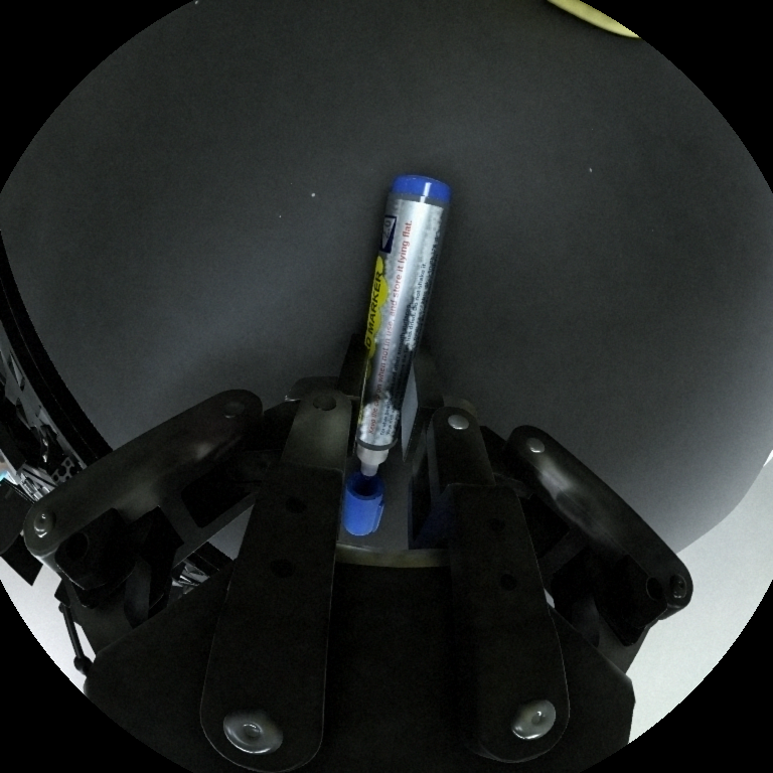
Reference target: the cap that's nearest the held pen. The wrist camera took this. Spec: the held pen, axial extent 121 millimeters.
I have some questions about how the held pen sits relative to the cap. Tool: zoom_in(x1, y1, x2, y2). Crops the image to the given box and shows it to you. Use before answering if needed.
zoom_in(320, 420, 430, 530)
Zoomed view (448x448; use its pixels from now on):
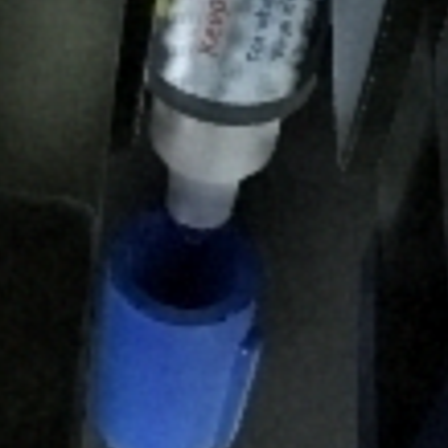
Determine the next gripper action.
It's lined up and straight, so guide it straight in.
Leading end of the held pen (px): (192, 239)
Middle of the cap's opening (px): (185, 263)
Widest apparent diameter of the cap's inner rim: 116 px
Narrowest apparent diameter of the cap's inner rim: 88 px
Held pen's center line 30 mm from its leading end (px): (229, 44)
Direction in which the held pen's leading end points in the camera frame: [-0.16, 0.83, 0.53]
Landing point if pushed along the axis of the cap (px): (190, 250)
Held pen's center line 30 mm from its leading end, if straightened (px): (226, 42)
